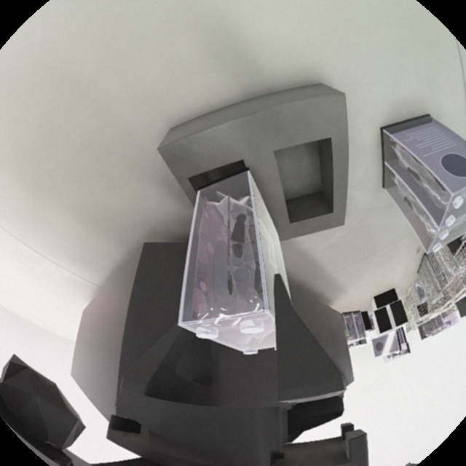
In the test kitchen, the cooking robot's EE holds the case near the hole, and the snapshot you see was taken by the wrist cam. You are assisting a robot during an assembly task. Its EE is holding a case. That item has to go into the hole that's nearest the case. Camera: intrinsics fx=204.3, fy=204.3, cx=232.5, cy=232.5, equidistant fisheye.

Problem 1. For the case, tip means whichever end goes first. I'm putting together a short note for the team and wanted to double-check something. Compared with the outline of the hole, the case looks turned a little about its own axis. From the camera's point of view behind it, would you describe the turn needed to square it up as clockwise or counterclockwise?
Clockwise

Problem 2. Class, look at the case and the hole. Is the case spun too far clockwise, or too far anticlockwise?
anticlockwise

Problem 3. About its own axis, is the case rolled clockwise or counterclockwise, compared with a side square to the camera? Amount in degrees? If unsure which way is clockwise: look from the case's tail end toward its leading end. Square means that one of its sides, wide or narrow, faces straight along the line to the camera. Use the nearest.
19.3 deg counterclockwise

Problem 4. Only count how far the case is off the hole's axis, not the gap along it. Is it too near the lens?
No

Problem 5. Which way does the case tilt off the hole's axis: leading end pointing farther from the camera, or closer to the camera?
Farther
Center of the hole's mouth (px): (232, 206)
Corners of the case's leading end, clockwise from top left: (198, 187), (248, 166), (277, 232), (237, 244)
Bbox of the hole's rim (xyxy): [187, 159, 267, 239]
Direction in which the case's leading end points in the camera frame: [-0.02, -0.73, 0.68]
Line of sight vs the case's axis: 41.4 deg
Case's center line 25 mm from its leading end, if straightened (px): (244, 231)
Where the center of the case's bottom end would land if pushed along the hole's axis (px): (242, 209)
